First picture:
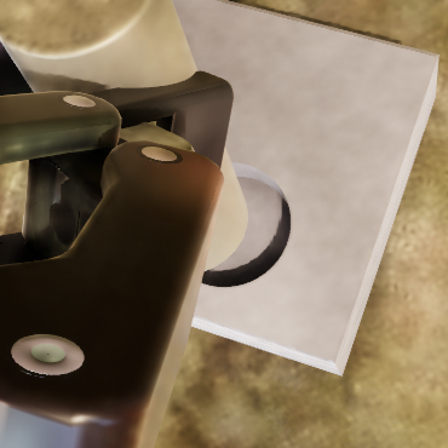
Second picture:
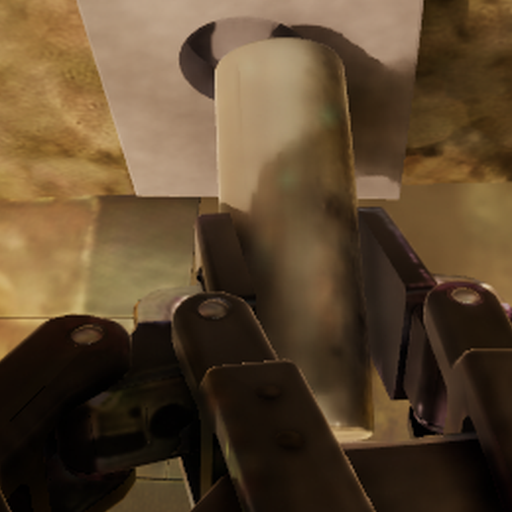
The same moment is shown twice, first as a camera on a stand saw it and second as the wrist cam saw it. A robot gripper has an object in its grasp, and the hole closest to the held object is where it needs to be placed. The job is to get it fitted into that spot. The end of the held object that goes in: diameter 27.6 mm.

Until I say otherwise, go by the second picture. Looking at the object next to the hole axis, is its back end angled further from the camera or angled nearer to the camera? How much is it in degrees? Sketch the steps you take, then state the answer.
If it were straight, the object would be seen about 49° from end-on
It's seen about 59° from end-on
Its back end leans 59 - 49 = 10° further from the camera, so its leading end points nearer to the camera
Final answer: 10 deg further
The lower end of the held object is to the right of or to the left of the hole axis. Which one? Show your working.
Leading end at [278, 70], hole at [247, 64]
Gap along the axis ≈ 4.3 mm
Pushed straight in, it lands at [279, 55]
Its miss has a component of 31.3 px to the right
Scale that way ≈ 4.58 px/mm
Offset = 31.3 / 4.58 = 6.8 mm
Final answer: Right
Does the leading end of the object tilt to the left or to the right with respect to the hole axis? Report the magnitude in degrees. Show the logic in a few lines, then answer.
Leading end at [278, 70]
50 mm back along its center line: [293, 296]
If it were straight, that would be at [269, 277]
The difference has a component of 27.0 px to the right
At about 5.33 px/mm, that's 27.0 / 5.33 = 5.1 mm
Its back end leans asin(5.1 / 50) = 6° that way, so its leading end points to the left
Final answer: 6 deg left
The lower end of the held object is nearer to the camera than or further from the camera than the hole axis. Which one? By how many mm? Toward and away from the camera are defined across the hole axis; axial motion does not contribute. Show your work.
The second picture: leading end at [278, 70], hole at [247, 64]
The first picture: leading end at [189, 222], hole at [226, 223]
Let g be the gap along the axis, d the offset away from the second picture's camera, and s the offset to the right in the second picture
s ≈ 6.8 mm
In the second picture it looks 0.7 mm out along the axis: 0.75 g + 0.66 d - 0.02 s = 0.7
In the first picture it looks -6.7 mm across the axis (right is positive): 0.85 d - 0.53 s = -6.7
Solving: g = 4.3 mm, d = -3.6 mm
Final answer: 3.6 mm nearer
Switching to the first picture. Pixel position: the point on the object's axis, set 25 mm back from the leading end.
[160, 164]
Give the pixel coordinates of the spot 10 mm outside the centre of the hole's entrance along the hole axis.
[217, 211]
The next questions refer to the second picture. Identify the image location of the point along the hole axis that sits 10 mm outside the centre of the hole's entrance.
[245, 99]
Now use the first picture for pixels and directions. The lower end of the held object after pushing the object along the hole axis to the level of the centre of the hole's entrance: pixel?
[193, 227]
